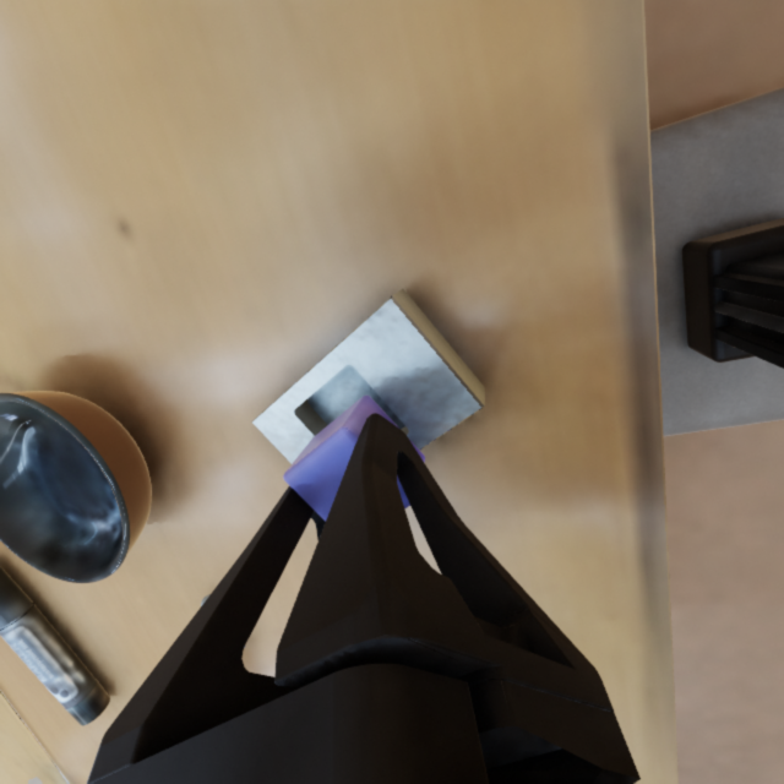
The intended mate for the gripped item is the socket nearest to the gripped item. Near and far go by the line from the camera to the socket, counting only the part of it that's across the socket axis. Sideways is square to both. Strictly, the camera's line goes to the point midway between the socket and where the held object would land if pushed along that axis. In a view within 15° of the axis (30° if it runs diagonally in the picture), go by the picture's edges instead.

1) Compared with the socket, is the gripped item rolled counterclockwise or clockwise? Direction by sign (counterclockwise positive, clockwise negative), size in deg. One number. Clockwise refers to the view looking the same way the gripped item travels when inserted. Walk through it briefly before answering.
Across its leading end, its midline runs from (338, 415) to (397, 477)
Matched to the socket, that would run from (339, 415) to (396, 478)
So it's rolled about 1° counterclockwise
=> 1
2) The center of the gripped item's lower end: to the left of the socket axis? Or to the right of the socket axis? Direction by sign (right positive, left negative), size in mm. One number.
10.1
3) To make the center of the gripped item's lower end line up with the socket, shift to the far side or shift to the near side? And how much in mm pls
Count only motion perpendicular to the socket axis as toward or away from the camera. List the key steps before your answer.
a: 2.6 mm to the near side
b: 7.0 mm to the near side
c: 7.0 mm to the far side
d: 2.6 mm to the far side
Leading end at (368, 447), socket at (350, 421)
Gap along the axis ≈ 3.7 mm
Pushed straight in, it lands at (371, 442)
Its miss has a component of 6.4 px to the far side
Scale that way ≈ 2.44 px/mm
Offset = 6.4 / 2.44 = 2.6 mm
=> a
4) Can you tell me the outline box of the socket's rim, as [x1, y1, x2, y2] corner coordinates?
[292, 362, 411, 474]
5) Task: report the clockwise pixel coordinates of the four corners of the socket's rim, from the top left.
(292, 411), (349, 362), (411, 432), (350, 474)
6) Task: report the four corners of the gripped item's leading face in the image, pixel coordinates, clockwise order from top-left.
(311, 438), (367, 391), (427, 456), (368, 497)
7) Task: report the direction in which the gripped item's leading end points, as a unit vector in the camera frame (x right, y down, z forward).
[0.19, -0.35, 0.92]
